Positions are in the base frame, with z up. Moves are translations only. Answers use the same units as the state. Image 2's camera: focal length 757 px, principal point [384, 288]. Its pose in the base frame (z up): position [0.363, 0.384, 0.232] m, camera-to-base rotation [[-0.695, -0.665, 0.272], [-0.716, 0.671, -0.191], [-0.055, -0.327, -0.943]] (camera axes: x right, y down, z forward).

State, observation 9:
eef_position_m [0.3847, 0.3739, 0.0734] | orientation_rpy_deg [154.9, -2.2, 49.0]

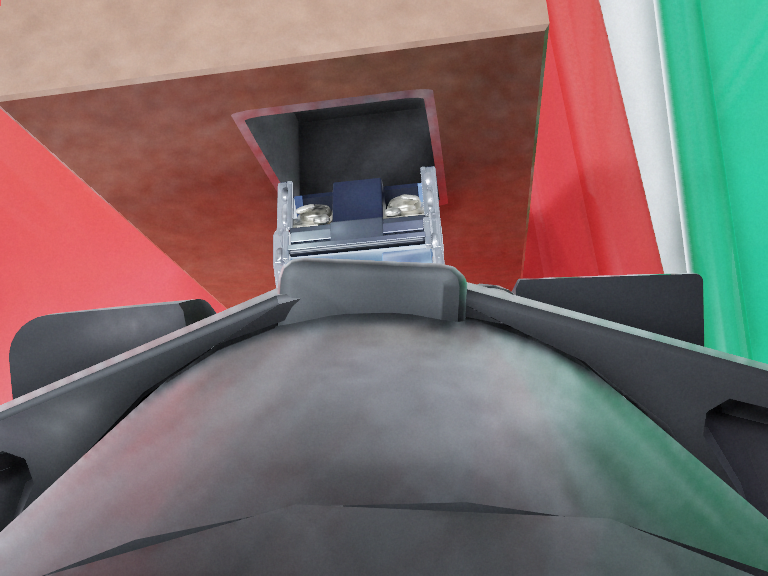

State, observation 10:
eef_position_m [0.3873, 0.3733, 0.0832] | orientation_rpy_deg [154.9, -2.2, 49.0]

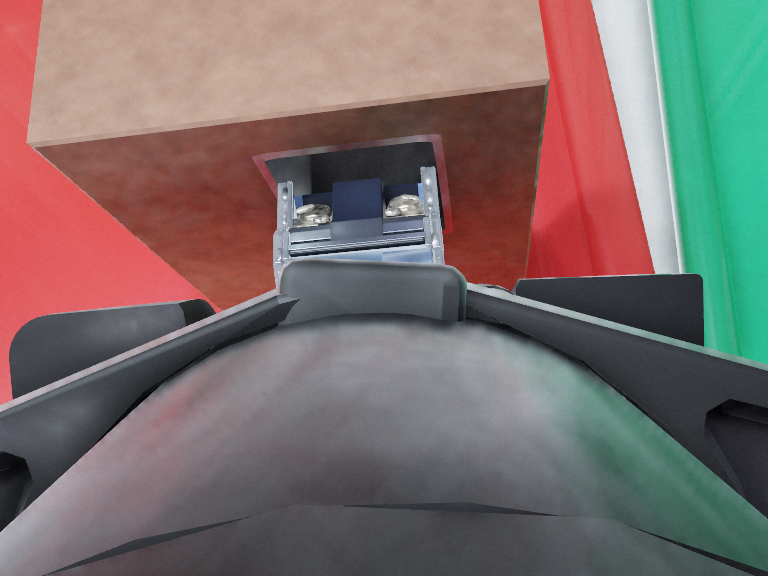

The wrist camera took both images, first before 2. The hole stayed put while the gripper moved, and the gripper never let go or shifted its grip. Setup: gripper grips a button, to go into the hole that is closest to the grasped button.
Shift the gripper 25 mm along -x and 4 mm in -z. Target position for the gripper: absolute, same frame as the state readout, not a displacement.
[0.3623, 0.3733, 0.0792]
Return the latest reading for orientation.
[154.9, -2.2, 49.0]
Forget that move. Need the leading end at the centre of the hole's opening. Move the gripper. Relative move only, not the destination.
[0.0022, -0.0016, 0.0006]
